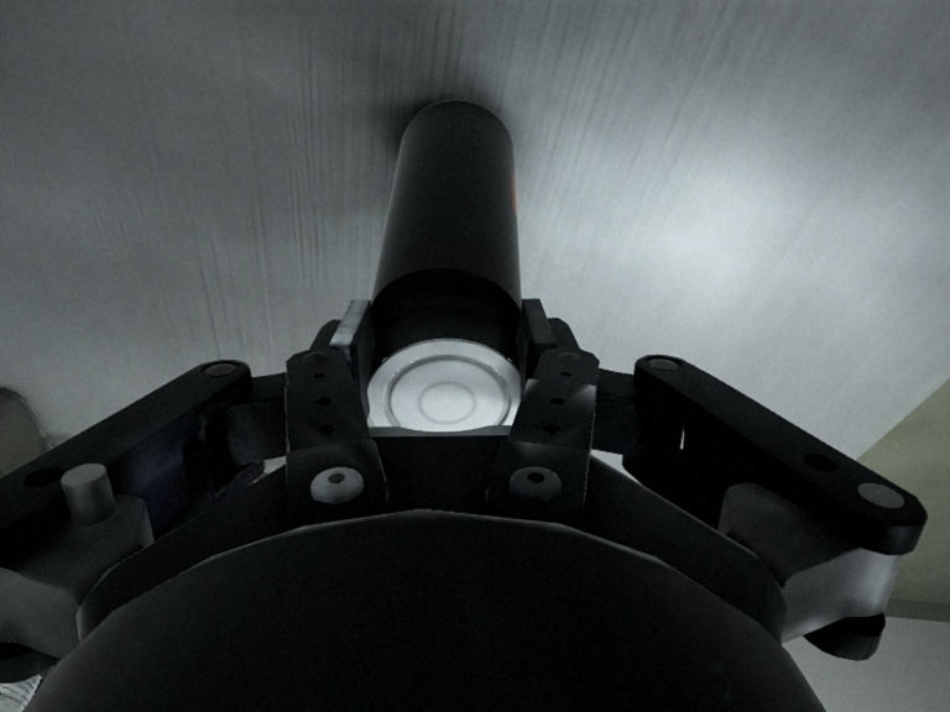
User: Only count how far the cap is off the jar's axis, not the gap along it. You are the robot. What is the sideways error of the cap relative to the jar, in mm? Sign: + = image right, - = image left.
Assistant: +1.1 mm
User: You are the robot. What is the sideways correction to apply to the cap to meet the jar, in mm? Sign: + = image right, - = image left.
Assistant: -1.1 mm
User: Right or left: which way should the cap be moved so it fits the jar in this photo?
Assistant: left
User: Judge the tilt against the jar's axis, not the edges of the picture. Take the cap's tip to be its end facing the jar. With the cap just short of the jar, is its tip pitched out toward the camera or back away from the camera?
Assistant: Back away from the camera
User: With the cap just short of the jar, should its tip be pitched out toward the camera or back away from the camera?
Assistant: Out toward the camera
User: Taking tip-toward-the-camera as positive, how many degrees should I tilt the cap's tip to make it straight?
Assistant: 8 degrees
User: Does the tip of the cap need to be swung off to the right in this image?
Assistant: Yes.
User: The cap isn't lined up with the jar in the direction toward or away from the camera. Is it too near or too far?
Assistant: Too far
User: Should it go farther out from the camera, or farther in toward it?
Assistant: Farther in toward the camera, 10.2 mm.
